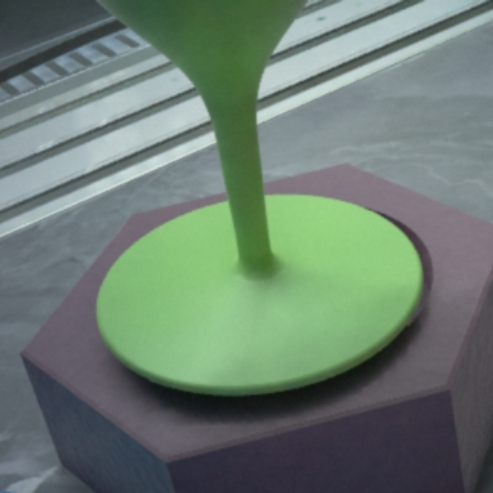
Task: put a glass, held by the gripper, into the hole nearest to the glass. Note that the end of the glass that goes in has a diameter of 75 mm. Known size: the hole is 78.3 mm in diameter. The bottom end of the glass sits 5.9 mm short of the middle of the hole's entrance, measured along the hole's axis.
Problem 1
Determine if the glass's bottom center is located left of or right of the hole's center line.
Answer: Left
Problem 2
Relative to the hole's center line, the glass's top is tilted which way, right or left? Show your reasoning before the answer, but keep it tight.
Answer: Bottom at (260, 289)
50 mm back along its center line: (229, 95)
If it were straight, that would be at (214, 94)
The difference has a component of 14.2 px right
At about 4.82 px/mm, that's 14.2 / 4.82 = 2.9 mm
Its top leans asin(2.9 / 50) = 3° that way, so its bottom points left
Final answer: Right
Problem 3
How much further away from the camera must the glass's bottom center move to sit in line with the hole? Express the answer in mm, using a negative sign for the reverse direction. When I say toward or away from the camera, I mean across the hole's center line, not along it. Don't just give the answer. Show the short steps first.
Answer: Bottom at (260, 289), hole at (269, 288)
Gap along the axis ≈ 5.9 mm
Pushed straight in, it lands at (265, 309)
Its miss has a component of 19.4 px closer to the camera
Scale that way ≈ 2.37 px/mm
Offset = 19.4 / 2.37 = 8.2 mm
Final answer: +8.2
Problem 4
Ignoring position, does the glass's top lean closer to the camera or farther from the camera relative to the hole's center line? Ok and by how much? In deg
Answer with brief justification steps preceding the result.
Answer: If it were straight, the glass would be seen about 57° from end-on
It's seen about 54° from end-on
Its top leans 57 - 54 = 3° closer to the camera, so its bottom points farther from the camera
Final answer: Closer, 3 degrees
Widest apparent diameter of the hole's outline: 330 px
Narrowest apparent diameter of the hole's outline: 183 px
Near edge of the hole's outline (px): (292, 387)
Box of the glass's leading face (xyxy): [97, 201, 423, 396]
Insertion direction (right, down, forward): [0.15, 0.82, 0.56]
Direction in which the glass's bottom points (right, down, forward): [0.08, 0.81, 0.58]
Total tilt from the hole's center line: 4 degrees
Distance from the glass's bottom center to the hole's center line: 8.4 mm
